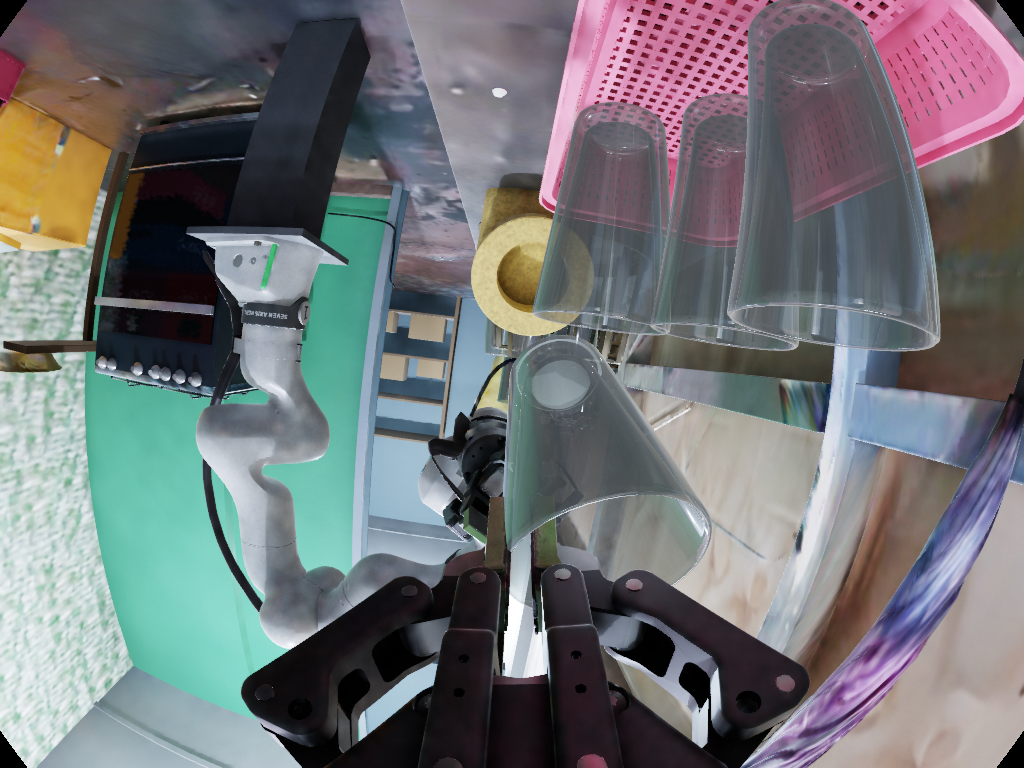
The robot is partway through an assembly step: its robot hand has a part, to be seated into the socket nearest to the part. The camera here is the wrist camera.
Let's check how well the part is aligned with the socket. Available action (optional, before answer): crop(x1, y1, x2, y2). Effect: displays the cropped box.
crop(360, 170, 860, 670)
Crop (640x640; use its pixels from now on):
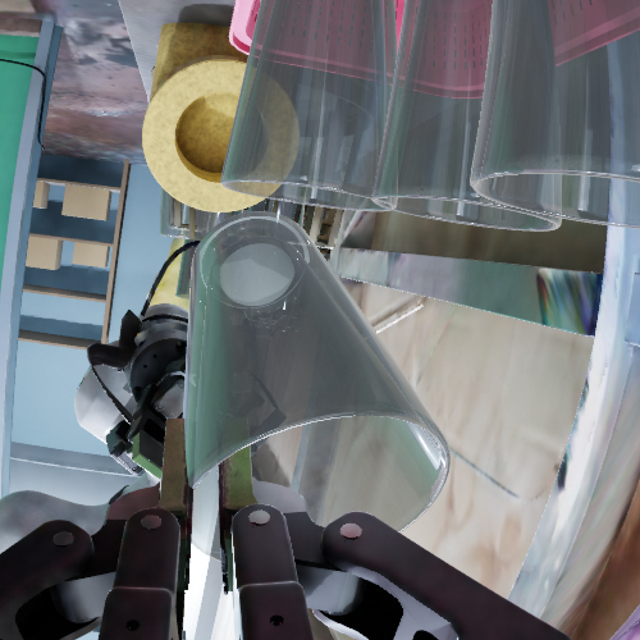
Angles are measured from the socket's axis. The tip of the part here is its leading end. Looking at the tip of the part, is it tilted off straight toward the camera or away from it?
Toward
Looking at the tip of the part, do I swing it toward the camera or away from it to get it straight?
Away
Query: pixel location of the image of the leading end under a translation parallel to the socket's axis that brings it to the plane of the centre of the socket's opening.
(230, 183)
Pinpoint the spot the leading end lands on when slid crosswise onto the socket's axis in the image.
(242, 200)
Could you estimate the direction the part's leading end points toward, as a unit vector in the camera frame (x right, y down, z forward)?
[-0.06, -0.53, 0.84]
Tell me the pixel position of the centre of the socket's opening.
(221, 138)
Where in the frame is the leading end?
(253, 265)
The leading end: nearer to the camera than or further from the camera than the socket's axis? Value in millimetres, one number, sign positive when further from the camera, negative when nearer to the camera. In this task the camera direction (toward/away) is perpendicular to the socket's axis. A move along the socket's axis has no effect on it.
+29.8
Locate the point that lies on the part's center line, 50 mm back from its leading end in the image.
(274, 339)
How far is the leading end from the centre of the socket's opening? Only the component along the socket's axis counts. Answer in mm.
Unclear from nearly end-on: roughly 103 to 138 mm. A side view would settle it.
